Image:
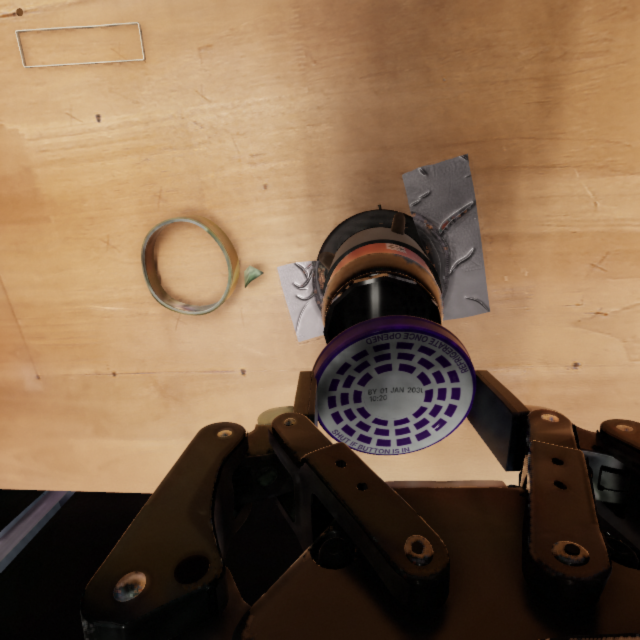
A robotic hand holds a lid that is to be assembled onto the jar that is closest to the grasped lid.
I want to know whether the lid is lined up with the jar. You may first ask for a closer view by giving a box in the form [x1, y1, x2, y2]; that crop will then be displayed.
[220, 220, 540, 540]
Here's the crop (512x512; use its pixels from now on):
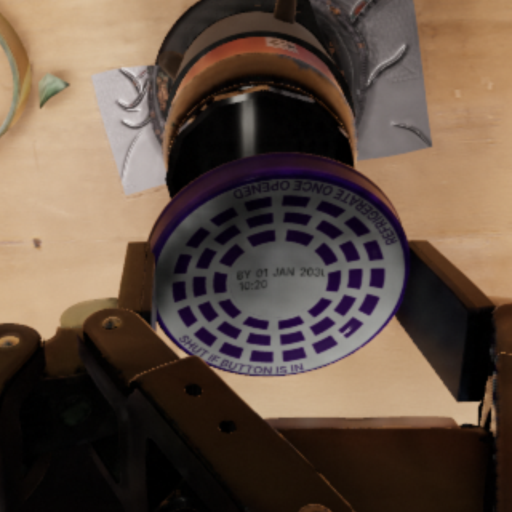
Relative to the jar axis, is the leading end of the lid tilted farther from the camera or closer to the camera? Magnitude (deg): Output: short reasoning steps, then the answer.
If it were straight, the lid would be seen about 29° from end-on
It's seen about 40° from end-on
Its back end leans 40 - 29 = 11° farther from the camera, so its leading end points closer to the camera
Answer: closer, 11°
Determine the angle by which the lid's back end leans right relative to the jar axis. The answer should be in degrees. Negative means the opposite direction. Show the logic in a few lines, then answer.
Leading end at (272, 264)
10 mm back along its center line: (279, 289)
If it were straight, that would be at (274, 284)
The difference has a component of 4.3 px right
At about 4.12 px/mm, that's 4.3 / 4.12 = 1.0 mm
Its back end leans asin(1.0 / 10) = 6° that way, so its leading end points left
Answer: 6
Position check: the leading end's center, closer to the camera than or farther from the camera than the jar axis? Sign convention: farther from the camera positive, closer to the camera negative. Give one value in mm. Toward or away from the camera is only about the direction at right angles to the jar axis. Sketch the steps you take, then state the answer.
Leading end at (272, 264), jar at (259, 183)
Gap along the axis ≈ 40.7 mm
Pushed straight on, it lands at (267, 202)
Its miss has a component of 20.3 px farther from the camera
Scale that way ≈ 2.9 px/mm
Offset = 20.3 / 2.9 = 7.0 mm
Answer: 7.0
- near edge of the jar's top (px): (252, 90)
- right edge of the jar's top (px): (358, 176)
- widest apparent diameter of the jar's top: 193 px
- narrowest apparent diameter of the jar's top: 175 px
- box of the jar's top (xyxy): [165, 89, 357, 267]
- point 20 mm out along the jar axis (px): (261, 208)
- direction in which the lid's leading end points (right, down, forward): [0.00, -0.49, 0.87]
